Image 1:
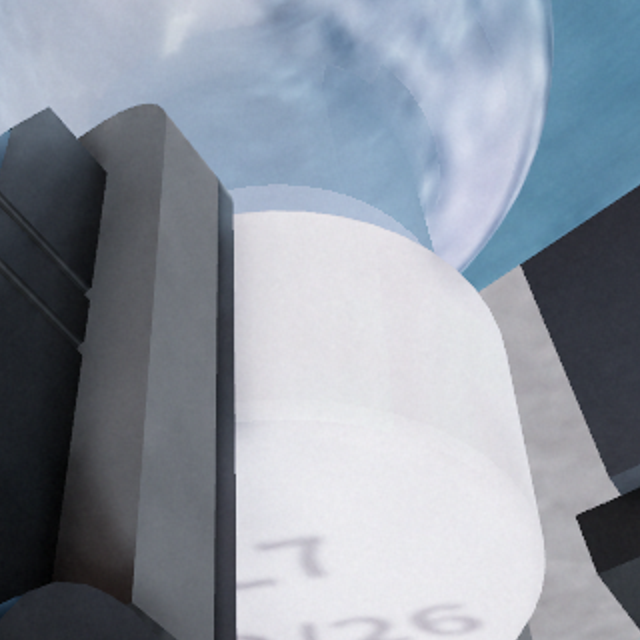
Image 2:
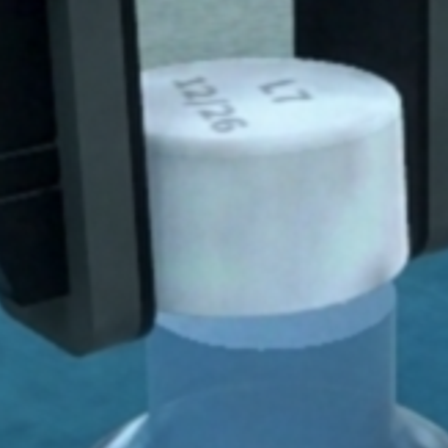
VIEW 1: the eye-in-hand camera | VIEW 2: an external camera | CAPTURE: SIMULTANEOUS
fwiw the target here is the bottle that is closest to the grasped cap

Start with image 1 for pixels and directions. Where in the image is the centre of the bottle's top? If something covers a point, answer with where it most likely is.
x=263, y=344

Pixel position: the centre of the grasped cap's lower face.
x=269, y=401

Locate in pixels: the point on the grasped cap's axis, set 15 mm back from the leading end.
x=278, y=574

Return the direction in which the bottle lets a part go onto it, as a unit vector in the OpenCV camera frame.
[-0.03, -0.69, 0.73]

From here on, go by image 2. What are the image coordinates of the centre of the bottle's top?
x=270, y=293

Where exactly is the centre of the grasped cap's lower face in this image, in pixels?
x=252, y=258

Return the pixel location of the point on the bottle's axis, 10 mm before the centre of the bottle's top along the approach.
x=269, y=203

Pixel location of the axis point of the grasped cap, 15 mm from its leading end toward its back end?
x=245, y=118

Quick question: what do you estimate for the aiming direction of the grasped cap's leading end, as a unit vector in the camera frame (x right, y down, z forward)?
[0.00, 0.95, 0.32]

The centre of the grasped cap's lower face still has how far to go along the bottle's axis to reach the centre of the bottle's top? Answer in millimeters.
4 mm

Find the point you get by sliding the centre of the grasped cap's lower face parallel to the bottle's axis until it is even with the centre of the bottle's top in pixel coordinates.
x=253, y=294

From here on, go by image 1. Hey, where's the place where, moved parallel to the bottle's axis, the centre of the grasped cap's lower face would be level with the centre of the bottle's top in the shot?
x=264, y=363

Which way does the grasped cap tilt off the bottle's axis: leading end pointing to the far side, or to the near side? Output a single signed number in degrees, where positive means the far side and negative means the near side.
-1

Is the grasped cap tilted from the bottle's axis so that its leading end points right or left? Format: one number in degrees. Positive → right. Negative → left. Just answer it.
+3

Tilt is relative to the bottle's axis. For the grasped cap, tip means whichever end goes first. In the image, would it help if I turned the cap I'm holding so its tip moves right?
No

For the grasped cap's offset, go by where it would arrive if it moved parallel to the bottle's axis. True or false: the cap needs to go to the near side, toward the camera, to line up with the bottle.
True

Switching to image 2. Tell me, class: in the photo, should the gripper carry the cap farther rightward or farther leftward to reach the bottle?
It should carry it farther rightward.

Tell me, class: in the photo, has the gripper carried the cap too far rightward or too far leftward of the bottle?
It has carried it too far leftward.
